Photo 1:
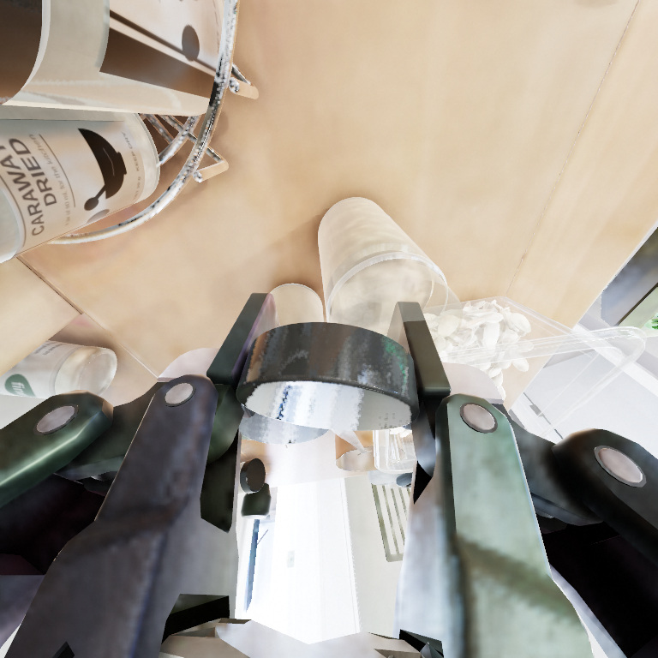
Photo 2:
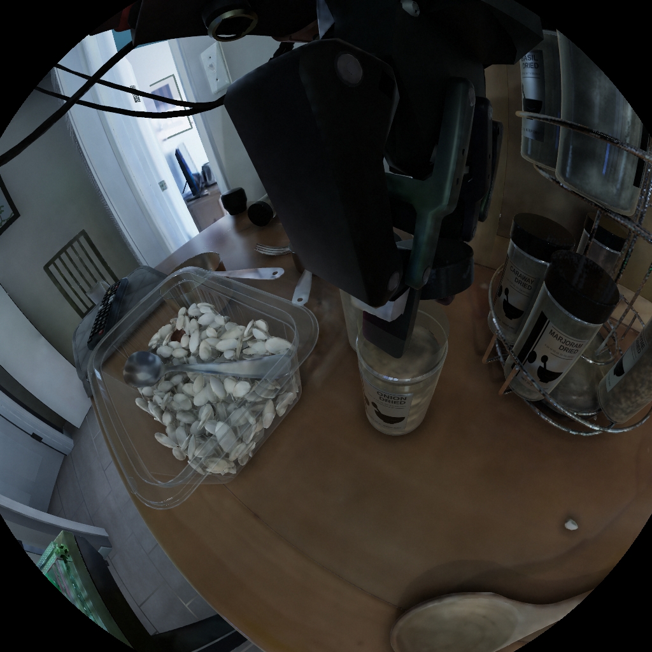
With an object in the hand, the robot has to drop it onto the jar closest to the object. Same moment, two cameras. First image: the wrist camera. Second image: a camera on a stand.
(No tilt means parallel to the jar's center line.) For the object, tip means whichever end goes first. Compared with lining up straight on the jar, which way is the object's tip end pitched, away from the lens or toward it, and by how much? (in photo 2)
Toward the lens, 15°
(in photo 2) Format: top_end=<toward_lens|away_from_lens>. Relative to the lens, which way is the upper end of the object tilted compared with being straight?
top_end=away_from_lens
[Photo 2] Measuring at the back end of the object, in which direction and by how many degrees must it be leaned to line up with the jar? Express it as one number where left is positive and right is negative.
-8°
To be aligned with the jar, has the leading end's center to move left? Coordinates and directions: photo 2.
yes
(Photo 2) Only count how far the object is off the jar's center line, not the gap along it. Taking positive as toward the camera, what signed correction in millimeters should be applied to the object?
+20.1 mm
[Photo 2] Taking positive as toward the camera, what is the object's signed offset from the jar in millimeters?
-20.1 mm
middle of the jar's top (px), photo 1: (397, 336)
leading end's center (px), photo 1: (330, 367)
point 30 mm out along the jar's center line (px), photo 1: (439, 434)
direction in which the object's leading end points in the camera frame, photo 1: [0.10, -0.83, 0.56]
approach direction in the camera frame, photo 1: [-0.07, -0.66, 0.74]
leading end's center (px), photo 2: (424, 277)
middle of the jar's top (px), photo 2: (403, 322)
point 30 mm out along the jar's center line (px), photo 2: (405, 262)
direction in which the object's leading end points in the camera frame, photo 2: [0.23, 0.84, 0.49]
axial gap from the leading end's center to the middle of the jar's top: 8.8 mm
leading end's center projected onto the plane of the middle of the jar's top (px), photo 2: (423, 292)
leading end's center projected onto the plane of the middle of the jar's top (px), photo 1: (328, 345)
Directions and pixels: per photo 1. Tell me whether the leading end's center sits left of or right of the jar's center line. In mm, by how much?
21.3 mm left
